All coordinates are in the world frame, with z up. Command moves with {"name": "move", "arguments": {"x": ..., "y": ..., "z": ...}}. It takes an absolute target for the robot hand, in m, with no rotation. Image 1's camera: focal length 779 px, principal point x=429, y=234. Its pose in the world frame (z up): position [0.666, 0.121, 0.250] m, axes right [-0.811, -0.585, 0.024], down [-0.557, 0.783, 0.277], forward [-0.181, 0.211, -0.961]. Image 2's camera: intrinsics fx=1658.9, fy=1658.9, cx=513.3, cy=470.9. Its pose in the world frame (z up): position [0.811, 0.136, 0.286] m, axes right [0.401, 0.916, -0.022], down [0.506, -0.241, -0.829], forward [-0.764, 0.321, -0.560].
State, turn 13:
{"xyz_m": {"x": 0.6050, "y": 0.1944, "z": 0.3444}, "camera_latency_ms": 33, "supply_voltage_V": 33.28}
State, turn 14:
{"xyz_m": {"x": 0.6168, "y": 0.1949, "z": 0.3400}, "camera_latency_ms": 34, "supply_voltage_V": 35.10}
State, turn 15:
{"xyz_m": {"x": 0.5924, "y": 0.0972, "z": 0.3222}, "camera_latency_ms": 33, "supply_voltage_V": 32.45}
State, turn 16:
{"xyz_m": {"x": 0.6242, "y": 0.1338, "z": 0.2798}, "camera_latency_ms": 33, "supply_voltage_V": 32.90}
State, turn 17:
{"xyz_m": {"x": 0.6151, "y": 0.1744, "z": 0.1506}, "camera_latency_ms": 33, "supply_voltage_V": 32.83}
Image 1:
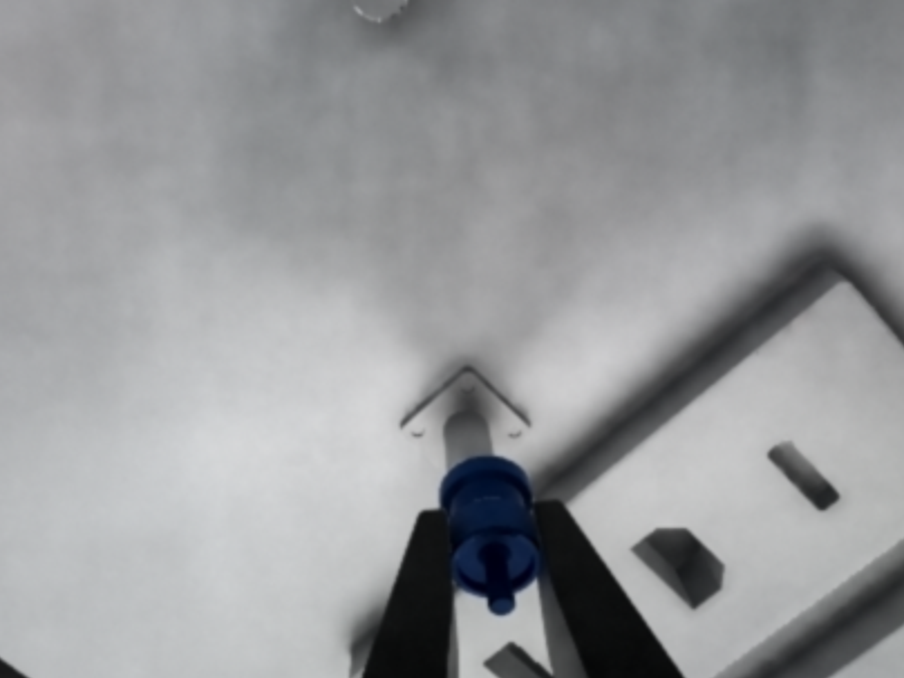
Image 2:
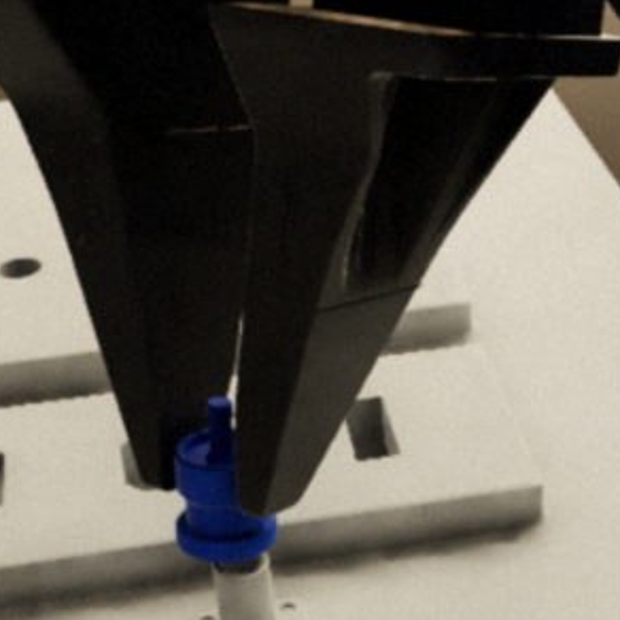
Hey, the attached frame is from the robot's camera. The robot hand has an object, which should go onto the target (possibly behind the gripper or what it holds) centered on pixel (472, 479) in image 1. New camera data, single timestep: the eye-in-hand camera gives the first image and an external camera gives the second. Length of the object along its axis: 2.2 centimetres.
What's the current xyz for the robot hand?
{"x": 0.6151, "y": 0.1744, "z": 0.1506}
